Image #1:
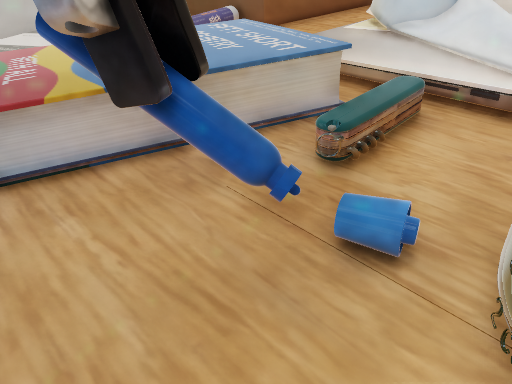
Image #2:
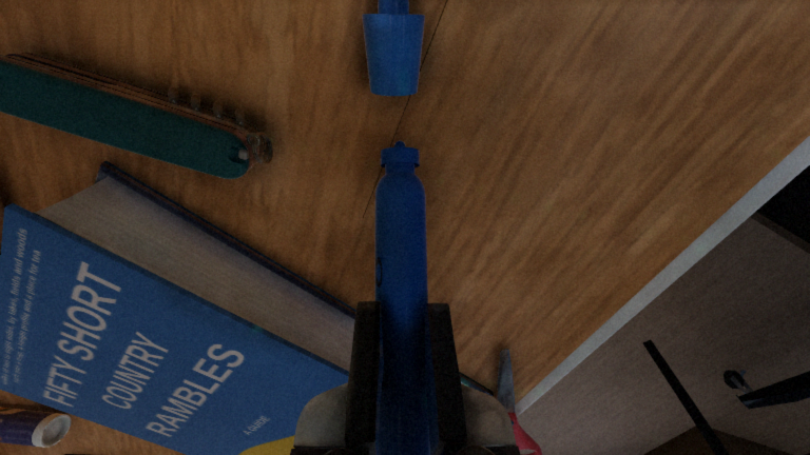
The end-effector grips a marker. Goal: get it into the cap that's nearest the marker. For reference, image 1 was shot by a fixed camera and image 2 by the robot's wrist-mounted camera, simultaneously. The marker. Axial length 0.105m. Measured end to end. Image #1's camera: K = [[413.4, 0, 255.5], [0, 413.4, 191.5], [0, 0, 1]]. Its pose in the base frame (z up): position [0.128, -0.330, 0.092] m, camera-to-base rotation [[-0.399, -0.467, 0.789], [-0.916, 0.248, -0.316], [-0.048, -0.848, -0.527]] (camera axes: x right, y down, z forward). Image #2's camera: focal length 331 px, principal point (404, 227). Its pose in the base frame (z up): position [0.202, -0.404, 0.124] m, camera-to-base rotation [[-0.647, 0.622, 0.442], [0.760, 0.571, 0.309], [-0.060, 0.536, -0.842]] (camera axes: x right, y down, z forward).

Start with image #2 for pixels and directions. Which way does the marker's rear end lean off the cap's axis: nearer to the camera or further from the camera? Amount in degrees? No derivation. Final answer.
nearer, 32 degrees
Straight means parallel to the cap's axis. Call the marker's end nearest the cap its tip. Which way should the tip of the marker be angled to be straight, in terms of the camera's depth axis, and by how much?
Toward the camera, 32°
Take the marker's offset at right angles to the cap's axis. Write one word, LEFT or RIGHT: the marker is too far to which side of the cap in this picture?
RIGHT
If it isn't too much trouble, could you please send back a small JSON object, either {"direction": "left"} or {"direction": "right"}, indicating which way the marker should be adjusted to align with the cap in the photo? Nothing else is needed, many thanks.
{"direction": "left"}
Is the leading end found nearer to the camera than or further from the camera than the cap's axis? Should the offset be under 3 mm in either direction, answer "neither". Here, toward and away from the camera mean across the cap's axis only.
nearer
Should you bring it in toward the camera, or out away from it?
Out away from it
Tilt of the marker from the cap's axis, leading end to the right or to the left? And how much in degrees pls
left, 1 degree
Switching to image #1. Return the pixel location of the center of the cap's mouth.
(340, 214)
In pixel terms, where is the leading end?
(299, 193)
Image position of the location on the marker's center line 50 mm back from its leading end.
(182, 107)
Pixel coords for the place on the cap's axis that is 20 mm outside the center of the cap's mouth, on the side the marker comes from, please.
(286, 202)
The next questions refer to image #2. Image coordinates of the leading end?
(399, 140)
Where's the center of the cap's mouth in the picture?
(394, 91)
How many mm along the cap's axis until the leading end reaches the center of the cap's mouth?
14 mm
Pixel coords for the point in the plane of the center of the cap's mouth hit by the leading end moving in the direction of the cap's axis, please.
(399, 95)
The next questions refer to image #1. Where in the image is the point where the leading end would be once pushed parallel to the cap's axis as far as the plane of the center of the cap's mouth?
(339, 202)
